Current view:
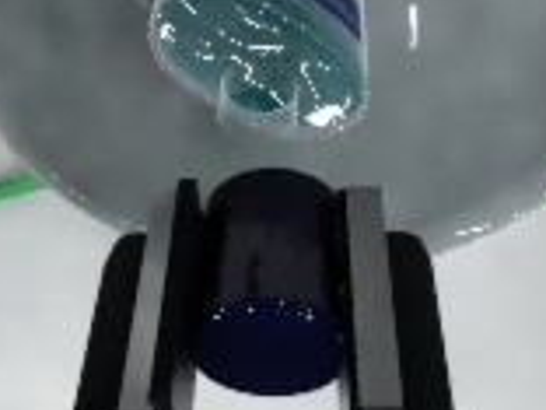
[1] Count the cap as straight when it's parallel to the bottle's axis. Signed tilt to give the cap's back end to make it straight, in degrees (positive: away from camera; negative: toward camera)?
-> +4°
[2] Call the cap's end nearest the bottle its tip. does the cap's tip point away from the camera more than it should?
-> yes
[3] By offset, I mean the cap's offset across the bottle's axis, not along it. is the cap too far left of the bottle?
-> no
